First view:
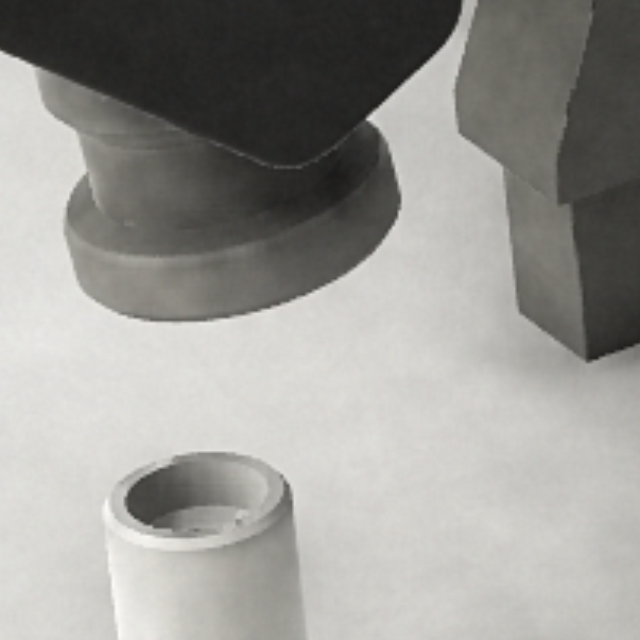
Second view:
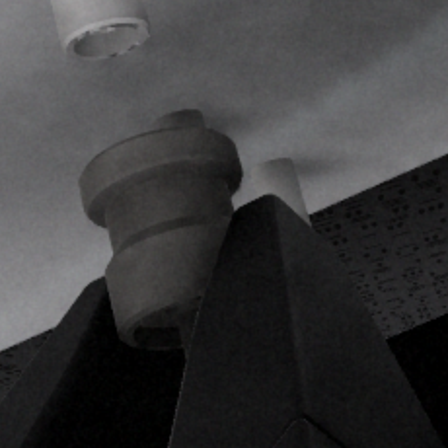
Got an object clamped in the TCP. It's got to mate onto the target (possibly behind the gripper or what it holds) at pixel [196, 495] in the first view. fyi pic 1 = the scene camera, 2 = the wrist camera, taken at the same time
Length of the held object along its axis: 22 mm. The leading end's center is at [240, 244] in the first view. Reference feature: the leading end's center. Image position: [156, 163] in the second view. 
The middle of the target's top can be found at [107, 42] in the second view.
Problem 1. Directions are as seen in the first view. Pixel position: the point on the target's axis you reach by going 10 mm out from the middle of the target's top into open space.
[172, 294]
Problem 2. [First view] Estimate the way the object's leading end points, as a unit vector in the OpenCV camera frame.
[0.23, 0.87, 0.44]
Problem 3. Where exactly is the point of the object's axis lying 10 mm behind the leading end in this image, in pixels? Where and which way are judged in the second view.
[182, 266]
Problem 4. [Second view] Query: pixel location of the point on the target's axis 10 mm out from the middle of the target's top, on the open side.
[131, 143]
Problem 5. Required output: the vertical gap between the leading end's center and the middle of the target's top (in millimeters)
11.4
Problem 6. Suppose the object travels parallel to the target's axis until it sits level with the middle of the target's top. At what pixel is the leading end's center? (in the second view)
[128, 49]
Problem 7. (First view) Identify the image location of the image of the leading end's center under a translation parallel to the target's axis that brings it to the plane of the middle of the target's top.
[267, 474]
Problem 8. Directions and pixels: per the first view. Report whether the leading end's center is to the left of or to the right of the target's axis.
right
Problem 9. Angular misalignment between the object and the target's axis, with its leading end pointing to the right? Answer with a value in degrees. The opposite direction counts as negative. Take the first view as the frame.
7
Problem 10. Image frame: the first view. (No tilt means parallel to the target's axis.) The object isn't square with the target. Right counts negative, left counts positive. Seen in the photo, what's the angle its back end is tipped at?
7°
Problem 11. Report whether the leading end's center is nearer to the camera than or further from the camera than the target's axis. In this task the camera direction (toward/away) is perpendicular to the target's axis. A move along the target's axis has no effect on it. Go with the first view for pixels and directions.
further
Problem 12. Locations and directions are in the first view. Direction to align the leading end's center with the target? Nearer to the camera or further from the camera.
nearer
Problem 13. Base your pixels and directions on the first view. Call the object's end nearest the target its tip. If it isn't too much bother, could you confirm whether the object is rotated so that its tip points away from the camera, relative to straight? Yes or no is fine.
No
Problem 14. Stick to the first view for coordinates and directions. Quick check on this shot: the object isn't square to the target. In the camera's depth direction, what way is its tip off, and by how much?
Toward the camera, 2°
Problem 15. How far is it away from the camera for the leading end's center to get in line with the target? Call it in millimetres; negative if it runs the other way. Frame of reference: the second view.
-2.9
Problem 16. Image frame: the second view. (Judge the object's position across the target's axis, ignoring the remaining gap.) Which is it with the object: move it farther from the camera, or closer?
Move it closer to the camera, 2.9 mm.
